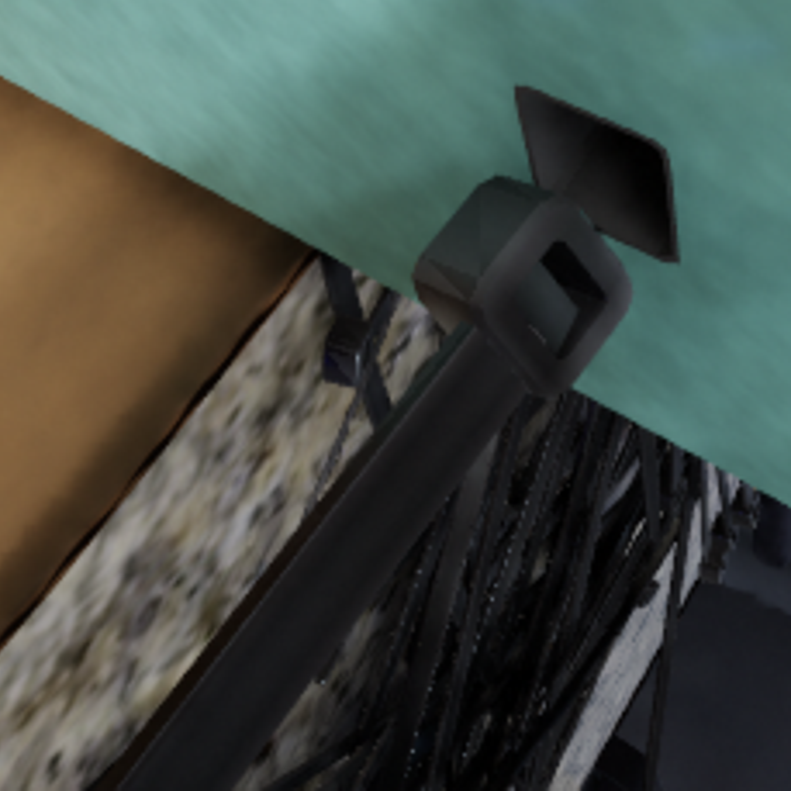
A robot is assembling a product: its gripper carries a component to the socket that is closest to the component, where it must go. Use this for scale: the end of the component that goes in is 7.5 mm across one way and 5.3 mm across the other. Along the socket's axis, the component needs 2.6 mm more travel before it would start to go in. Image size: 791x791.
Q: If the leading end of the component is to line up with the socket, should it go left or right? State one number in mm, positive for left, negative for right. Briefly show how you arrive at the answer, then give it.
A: Leading end at (572, 222), socket at (597, 176)
Gap along the axis ≈ 2.6 mm
Pushed straight in, it lands at (601, 179)
Its miss has a component of 4.4 px right
Scale that way ≈ 22.47 px/mm
Offset = 4.4 / 22.47 = 0.2 mm
=> 0.2
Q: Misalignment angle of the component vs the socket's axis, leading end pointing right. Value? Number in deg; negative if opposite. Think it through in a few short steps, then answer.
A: Leading end at (572, 222)
20 mm back along its center line: (283, 601)
If it were straight, that would be at (307, 619)
The difference has a component of 30.0 px left
At about 26.54 px/mm, that's 30.0 / 26.54 = 1.1 mm
Its back end leans asin(1.1 / 20) = 3° that way, so its leading end points right
=> 3
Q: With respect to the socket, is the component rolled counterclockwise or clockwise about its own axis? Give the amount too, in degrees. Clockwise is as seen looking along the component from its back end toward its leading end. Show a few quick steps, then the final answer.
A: Across its leading end, its midline runs from (531, 166) to (611, 276)
Matched to the socket, that would run from (562, 178) to (581, 263)
So it's rolled about 27° counterclockwise
=> counterclockwise, 27 degrees
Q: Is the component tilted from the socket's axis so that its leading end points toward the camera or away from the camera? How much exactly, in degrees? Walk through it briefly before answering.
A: If it were straight, the component would be seen about 66° from end-on
It's seen about 69° from end-on
Its back end leans 69 - 66 = 3° away from the camera, so its leading end points toward the camera
=> toward, 3 degrees
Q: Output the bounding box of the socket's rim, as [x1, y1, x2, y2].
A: [517, 86, 674, 263]
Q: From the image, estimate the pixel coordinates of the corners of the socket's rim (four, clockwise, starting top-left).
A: (517, 86), (662, 148), (674, 263), (542, 200)
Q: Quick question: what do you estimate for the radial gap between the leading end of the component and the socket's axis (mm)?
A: 0.2 mm
